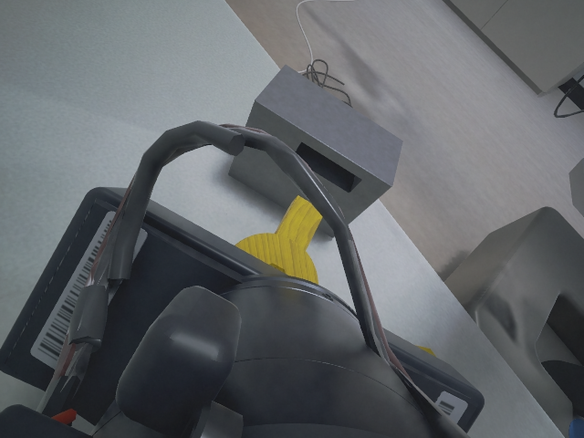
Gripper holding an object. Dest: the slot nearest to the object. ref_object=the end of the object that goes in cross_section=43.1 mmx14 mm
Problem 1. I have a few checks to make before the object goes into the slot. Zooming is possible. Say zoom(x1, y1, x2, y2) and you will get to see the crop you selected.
zoom(220, 120, 400, 300)
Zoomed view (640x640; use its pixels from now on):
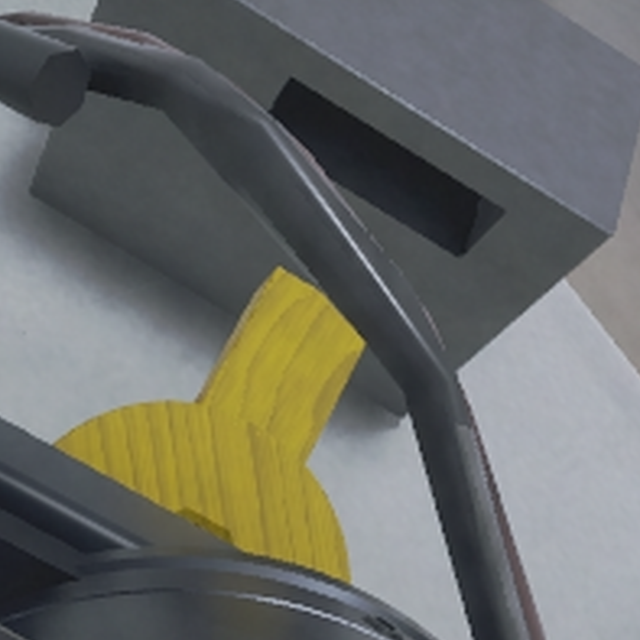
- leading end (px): [313, 308]
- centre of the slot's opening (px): [378, 171]
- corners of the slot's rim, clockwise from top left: [289, 75], [507, 211], [460, 259], [254, 133]
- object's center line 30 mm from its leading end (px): [229, 467]
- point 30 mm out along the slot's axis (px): [326, 286]
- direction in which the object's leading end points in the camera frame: [0.45, -0.82, 0.36]
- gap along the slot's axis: 33 mm
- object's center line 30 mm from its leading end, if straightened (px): [247, 451]
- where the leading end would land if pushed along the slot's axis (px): [372, 179]
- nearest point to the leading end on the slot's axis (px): [319, 301]
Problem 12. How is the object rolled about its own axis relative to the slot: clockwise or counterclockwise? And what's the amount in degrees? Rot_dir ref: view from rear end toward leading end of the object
0°
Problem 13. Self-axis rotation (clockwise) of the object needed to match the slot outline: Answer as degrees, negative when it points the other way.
0
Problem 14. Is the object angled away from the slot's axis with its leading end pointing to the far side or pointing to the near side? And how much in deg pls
near side, 16°
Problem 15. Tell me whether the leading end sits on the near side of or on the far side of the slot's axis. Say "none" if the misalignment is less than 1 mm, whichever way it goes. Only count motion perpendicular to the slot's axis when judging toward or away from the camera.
far side
